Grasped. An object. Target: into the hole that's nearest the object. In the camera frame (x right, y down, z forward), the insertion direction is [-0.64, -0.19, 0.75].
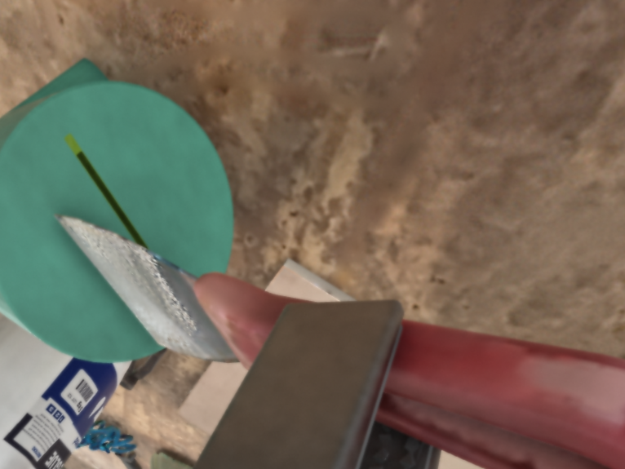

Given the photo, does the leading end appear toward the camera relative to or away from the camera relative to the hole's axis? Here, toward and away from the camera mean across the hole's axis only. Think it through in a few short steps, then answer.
Leading end at (112,285), hole at (132,230)
Gap along the axis ≈ 3.7 mm
Pushed straight in, it lands at (108,284)
Its miss has a component of 11.9 px toward the camera
Scale that way ≈ 1.89 px/mm
Offset = 11.9 / 1.89 = 6.3 mm
Answer: toward

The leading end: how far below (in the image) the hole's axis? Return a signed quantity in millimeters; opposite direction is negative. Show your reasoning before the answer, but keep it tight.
Leading end at (112,285), hole at (132,230)
Gap along the axis ≈ 3.7 mm
Pushed straight in, it lands at (108,284)
Its miss has a component of 57.5 px down in the image
Scale that way ≈ 2.12 px/mm
Offset = 57.5 / 2.12 = 27.1 mm
Answer: 27.1

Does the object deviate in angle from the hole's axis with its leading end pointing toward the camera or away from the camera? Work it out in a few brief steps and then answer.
Leading end at (112,285)
50 mm back along its center line: (167,303)
If it were straight, that would be at (173,306)
The difference has a component of 6.4 px toward the camera
At about 2.13 px/mm, that's 6.4 / 2.13 = 3.0 mm
Its back end leans asin(3.0 / 50) = 3° that way, so its leading end points away from the camera
Answer: away

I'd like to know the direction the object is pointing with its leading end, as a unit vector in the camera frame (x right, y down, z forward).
[-0.59, -0.17, 0.79]

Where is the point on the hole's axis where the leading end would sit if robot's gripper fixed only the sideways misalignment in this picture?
(136,231)

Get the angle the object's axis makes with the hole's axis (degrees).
4
